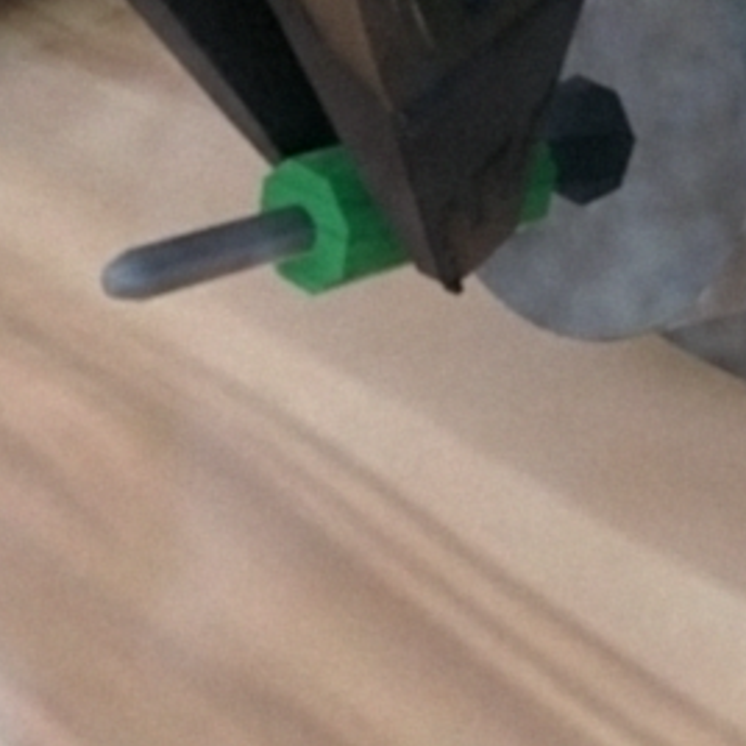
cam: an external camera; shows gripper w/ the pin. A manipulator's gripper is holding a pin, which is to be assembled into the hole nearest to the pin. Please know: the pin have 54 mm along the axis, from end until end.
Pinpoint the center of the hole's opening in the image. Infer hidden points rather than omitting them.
[579, 140]
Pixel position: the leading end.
[510, 168]
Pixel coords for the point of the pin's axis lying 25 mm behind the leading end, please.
[342, 216]
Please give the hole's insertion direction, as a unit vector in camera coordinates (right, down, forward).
[0.68, -0.13, 0.72]
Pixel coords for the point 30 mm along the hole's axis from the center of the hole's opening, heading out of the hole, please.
[414, 160]
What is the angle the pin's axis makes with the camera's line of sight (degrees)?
44
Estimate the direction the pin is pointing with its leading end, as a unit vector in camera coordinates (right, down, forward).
[0.73, -0.24, 0.64]
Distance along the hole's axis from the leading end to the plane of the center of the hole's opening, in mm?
18 mm
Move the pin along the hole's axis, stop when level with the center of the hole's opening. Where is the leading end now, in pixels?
[605, 156]
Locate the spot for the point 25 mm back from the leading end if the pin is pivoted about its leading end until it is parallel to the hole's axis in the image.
[356, 188]
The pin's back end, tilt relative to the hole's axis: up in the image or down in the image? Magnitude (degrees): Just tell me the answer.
6° down
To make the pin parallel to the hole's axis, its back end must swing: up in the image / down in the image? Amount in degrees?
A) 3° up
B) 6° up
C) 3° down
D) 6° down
B
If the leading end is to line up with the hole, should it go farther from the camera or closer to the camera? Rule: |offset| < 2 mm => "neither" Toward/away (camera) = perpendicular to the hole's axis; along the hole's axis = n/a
Farther
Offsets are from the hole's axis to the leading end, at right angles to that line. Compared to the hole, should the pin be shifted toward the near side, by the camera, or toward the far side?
Toward the far side, 3 mm.
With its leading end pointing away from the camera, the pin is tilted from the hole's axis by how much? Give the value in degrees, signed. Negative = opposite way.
-6
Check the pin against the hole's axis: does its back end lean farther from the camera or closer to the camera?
Farther
